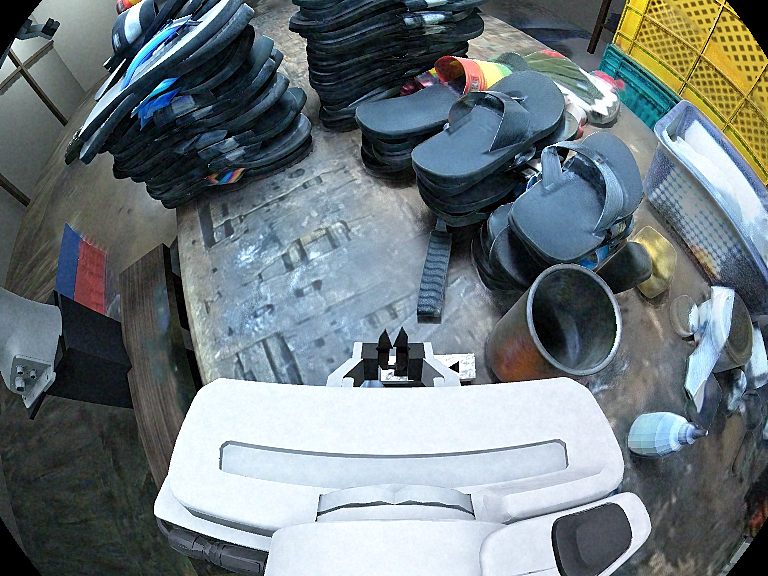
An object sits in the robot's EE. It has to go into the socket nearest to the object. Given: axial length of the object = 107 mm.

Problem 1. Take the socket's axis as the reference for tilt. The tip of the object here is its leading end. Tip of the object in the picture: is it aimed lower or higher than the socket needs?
lower
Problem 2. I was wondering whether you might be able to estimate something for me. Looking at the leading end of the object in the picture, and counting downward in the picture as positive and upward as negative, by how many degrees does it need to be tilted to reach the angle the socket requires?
-3°
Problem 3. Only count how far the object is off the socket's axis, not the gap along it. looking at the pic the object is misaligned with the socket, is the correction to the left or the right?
to the right
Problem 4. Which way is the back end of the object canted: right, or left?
It's canted right.
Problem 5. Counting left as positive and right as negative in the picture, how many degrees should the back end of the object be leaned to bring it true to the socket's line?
3°
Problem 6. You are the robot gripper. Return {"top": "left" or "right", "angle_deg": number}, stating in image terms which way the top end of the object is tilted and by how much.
{"top": "right", "angle_deg": 3}
